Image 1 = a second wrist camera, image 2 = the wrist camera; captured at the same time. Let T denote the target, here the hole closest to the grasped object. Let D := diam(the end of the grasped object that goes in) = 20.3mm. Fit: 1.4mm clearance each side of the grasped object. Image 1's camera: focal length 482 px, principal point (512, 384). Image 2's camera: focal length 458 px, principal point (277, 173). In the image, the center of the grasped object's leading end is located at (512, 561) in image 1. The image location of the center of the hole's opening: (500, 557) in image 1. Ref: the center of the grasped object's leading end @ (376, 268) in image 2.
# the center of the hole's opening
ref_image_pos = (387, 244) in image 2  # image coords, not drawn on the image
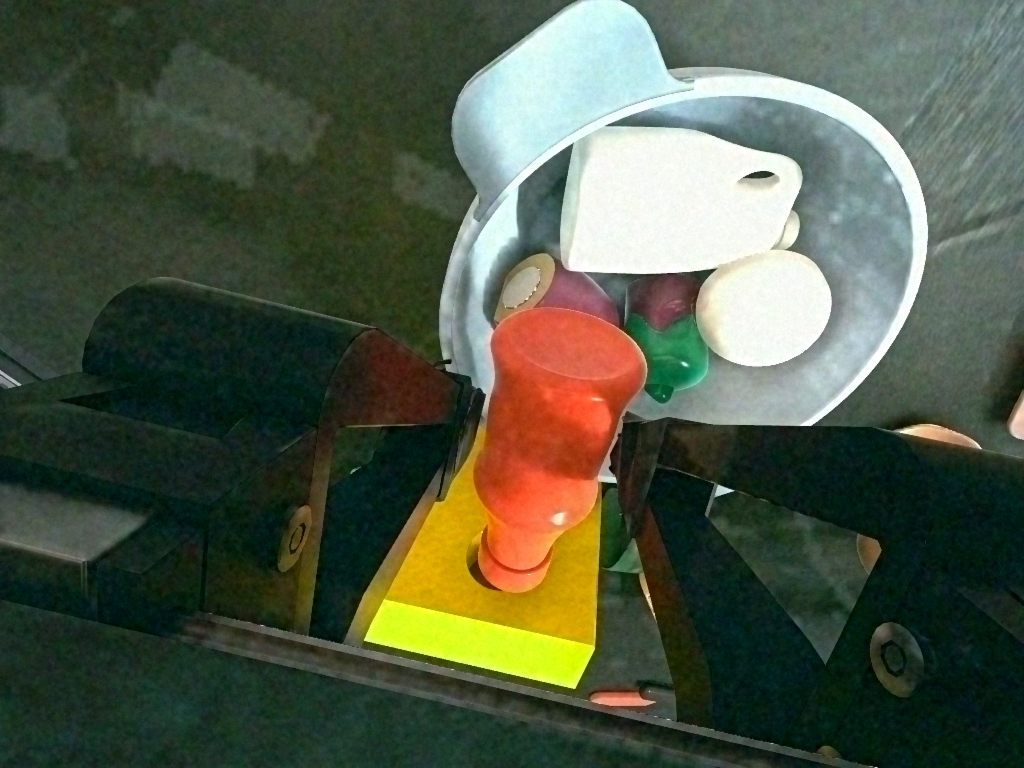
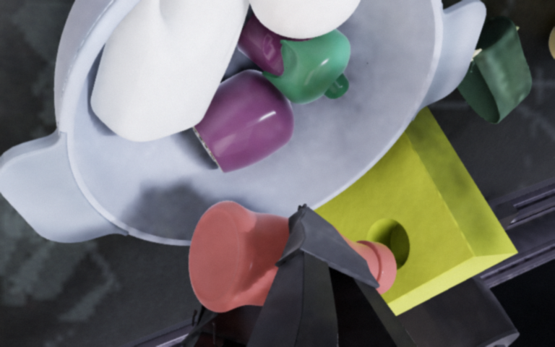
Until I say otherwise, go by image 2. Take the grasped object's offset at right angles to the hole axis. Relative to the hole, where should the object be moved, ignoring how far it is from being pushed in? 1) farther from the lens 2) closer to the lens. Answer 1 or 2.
1
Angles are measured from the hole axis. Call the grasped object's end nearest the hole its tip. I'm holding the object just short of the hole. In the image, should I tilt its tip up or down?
Up
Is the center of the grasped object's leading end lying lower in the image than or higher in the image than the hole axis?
Lower
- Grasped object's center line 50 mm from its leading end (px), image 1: (546, 434)
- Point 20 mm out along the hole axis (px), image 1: (504, 523)
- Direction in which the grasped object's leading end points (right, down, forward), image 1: [-0.16, 0.80, 0.58]
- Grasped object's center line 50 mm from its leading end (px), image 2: (279, 260)
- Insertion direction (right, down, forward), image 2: [0.77, 0.07, 0.64]
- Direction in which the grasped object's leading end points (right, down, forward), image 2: [0.76, 0.18, 0.62]
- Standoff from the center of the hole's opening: 2.01 cm
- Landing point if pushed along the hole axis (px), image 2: (406, 265)
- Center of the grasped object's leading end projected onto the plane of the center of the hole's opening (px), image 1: (507, 594)
